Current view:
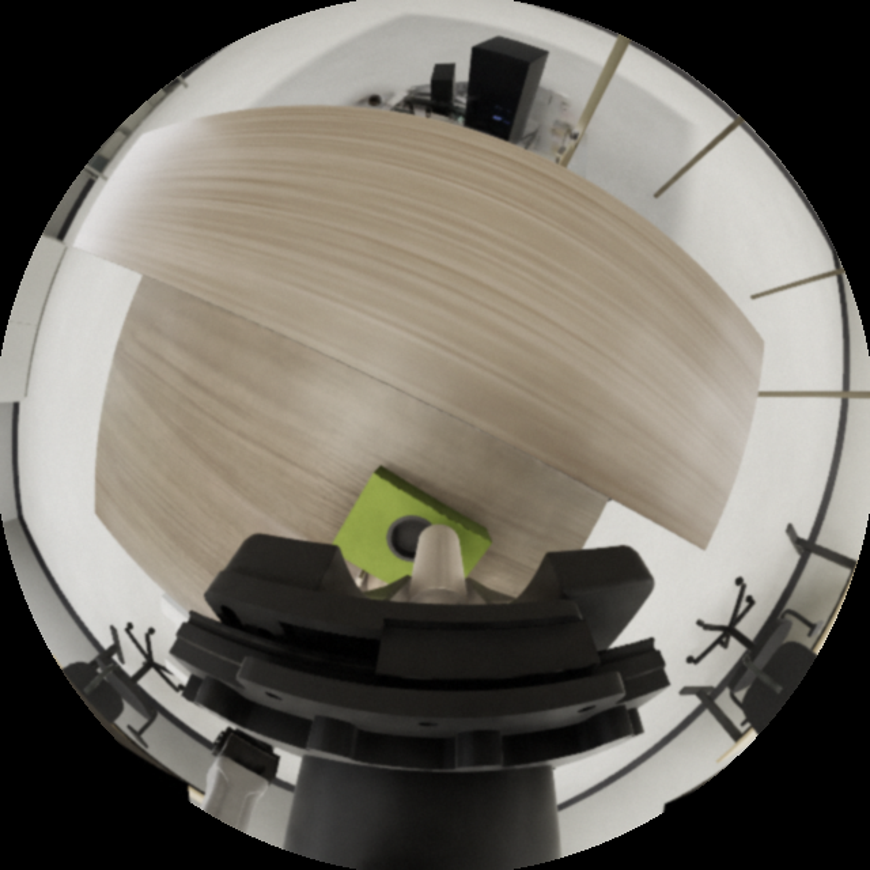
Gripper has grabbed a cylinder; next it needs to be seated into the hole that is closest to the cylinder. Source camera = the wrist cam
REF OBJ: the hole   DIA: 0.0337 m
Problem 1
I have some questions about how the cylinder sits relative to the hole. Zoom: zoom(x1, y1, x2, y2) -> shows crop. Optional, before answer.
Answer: zoom(360, 490, 520, 650)
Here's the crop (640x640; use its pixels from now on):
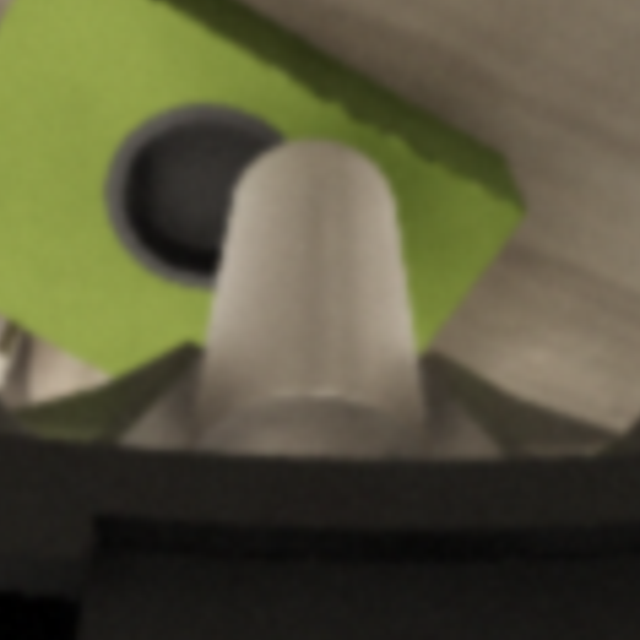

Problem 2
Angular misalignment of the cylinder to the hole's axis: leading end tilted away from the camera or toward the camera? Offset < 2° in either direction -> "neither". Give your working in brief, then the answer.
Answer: If it were straight, the cylinder would be seen about 25° from end-on
It's seen about 22° from end-on
Its rear end leans 25 - 22 = 3° toward the camera, so its leading end points away from the camera
So: Away

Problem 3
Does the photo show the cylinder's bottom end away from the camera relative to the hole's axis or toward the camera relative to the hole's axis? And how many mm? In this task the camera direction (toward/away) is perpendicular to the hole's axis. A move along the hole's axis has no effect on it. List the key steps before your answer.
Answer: Leading end at (313, 213), hole at (208, 200)
Gap along the axis ≈ 15.8 mm
Pushed straight in, it lands at (312, 179)
Its miss has a component of 29.6 px toward the camera
Scale that way ≈ 4.65 px/mm
Offset = 29.6 / 4.65 = 6.4 mm
So: Toward, 6.4 mm
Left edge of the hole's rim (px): (122, 191)
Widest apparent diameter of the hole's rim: 173 px
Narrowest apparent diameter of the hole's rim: 153 px
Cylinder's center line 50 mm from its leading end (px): (310, 342)
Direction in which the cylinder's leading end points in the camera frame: [0.02, -0.03, 1.00]
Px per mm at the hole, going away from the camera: 4.6
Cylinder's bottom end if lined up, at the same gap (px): (201, 235)
